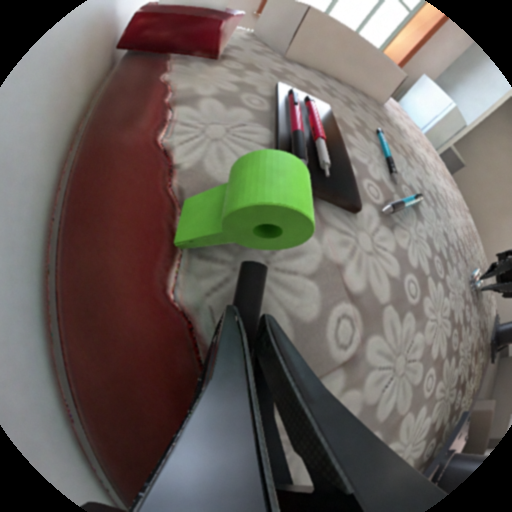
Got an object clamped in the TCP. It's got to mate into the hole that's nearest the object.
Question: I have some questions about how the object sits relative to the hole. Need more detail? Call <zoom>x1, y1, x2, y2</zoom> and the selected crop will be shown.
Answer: <zoom>200, 200, 340, 340</zoom>
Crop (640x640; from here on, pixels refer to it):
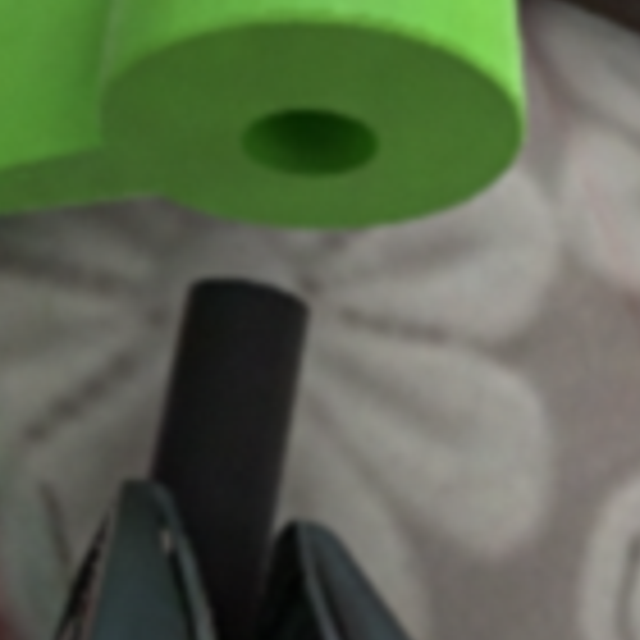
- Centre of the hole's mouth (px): x=309, y=144
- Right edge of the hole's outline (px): x=379, y=148
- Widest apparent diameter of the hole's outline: 140 px
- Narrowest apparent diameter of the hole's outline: 67 px
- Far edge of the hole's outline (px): x=306, y=176
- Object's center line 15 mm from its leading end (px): x=213, y=485
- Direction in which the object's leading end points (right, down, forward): [0.17, -0.91, 0.38]
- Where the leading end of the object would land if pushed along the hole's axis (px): x=256, y=171
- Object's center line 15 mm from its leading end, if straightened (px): x=236, y=488

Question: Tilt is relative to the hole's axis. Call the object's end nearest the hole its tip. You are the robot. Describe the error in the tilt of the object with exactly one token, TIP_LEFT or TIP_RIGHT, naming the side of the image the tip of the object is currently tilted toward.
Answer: TIP_RIGHT

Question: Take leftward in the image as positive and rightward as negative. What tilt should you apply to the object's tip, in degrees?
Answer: 6.5°

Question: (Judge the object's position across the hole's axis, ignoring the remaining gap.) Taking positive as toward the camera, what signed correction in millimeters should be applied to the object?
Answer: +5.2 mm

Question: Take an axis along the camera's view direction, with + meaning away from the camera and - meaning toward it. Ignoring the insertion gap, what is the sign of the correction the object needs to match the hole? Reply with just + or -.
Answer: -

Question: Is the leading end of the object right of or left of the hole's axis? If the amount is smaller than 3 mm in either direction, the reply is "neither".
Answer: Left

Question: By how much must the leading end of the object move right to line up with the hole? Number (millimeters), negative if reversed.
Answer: 4.3
